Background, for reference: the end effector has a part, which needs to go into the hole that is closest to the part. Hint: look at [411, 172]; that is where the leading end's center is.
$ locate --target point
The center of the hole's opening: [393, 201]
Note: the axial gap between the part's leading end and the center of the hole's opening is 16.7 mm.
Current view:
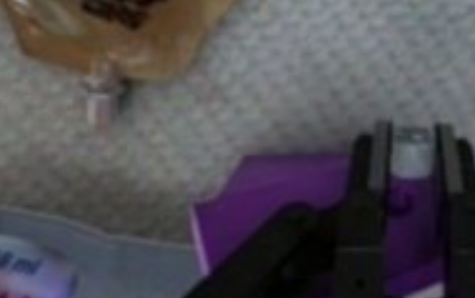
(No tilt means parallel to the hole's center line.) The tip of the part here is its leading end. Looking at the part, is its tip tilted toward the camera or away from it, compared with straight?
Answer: toward
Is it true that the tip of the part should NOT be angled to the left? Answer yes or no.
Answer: no
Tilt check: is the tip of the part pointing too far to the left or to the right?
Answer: right
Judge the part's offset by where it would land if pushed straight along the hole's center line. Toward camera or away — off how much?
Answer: 2.3 mm toward the camera.
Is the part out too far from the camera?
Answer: No
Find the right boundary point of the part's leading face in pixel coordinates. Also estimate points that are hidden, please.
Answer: [431, 174]
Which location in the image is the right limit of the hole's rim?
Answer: [414, 204]
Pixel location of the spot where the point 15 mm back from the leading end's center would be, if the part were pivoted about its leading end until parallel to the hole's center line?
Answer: [416, 139]
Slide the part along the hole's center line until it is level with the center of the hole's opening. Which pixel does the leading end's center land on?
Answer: [405, 207]
